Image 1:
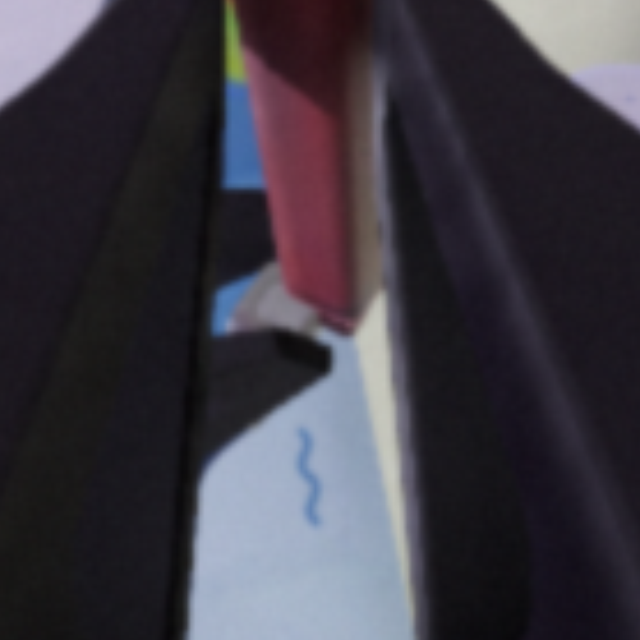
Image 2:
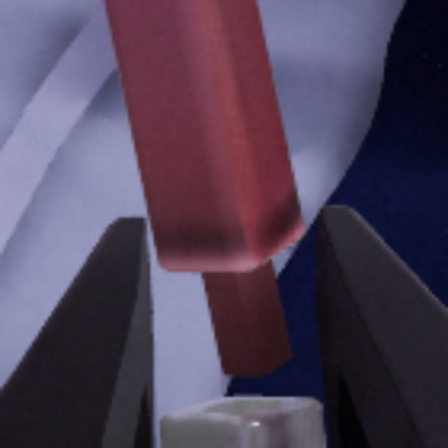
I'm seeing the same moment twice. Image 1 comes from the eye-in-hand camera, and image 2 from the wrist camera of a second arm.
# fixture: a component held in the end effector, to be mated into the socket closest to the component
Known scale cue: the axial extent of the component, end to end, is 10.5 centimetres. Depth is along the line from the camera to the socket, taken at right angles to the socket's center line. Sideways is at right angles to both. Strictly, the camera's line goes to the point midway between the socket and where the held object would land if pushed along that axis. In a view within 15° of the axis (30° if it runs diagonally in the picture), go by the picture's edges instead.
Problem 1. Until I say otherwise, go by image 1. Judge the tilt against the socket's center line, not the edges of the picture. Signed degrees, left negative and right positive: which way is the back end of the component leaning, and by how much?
-16°
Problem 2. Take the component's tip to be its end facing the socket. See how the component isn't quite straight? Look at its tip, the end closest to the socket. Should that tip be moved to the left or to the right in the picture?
Left
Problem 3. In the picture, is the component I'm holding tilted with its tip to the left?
No
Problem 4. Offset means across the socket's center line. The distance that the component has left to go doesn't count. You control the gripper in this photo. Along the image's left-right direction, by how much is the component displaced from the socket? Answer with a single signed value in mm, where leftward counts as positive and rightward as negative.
-8 mm
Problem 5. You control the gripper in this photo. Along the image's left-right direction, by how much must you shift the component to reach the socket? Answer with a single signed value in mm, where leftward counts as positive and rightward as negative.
+8 mm
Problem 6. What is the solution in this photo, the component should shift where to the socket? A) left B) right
A
